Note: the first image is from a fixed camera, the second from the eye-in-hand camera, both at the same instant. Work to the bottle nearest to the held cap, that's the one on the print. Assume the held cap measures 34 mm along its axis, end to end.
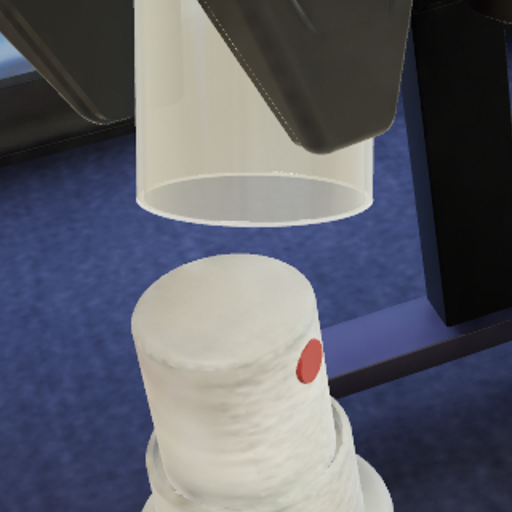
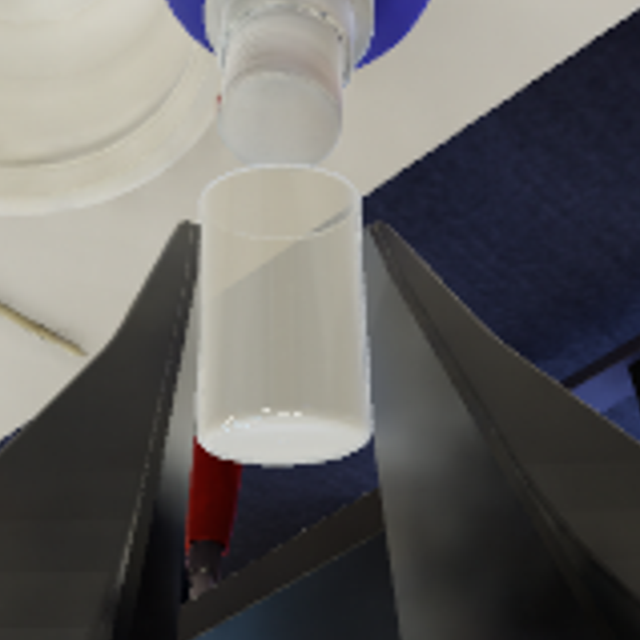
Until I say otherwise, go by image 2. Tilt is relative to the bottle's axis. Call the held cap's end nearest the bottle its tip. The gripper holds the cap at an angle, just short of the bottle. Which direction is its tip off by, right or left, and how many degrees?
Left, 5 degrees

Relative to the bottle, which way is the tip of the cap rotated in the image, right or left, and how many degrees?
Left, 5 degrees

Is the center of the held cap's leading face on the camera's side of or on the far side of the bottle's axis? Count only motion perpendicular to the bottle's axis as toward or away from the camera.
Far side

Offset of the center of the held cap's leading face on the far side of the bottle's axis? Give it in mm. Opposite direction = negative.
8

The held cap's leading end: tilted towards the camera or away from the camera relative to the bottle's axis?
Towards
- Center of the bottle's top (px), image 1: (222, 304)
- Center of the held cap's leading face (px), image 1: (255, 199)
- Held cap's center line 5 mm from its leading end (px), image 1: (255, 147)
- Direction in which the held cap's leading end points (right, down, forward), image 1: [-0.02, 0.96, 0.29]
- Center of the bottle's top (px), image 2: (279, 127)
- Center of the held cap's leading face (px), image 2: (280, 203)
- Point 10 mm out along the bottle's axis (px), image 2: (275, 172)
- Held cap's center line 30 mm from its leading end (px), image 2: (284, 413)
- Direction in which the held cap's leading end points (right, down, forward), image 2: [-0.03, -0.88, 0.47]
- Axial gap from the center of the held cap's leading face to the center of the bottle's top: 6 mm
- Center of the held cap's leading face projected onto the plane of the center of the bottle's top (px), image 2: (282, 176)
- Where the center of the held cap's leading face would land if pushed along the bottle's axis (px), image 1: (264, 252)
